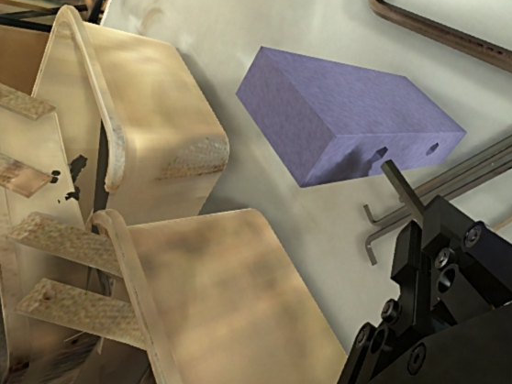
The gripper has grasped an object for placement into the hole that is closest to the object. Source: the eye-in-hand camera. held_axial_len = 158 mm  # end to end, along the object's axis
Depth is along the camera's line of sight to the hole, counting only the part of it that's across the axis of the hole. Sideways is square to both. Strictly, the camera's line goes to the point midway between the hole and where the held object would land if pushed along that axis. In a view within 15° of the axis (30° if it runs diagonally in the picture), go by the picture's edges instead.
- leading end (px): [386, 163]
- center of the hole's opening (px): [379, 154]
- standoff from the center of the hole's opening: 6 mm
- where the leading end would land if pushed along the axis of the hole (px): [374, 150]
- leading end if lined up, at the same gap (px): [390, 167]
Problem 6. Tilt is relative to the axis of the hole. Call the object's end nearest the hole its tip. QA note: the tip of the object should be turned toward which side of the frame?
Left
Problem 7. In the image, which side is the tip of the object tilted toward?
Right
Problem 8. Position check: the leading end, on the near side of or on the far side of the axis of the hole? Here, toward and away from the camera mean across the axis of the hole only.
near side
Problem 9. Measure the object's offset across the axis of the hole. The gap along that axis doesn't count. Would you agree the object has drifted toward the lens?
Yes
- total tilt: 7°
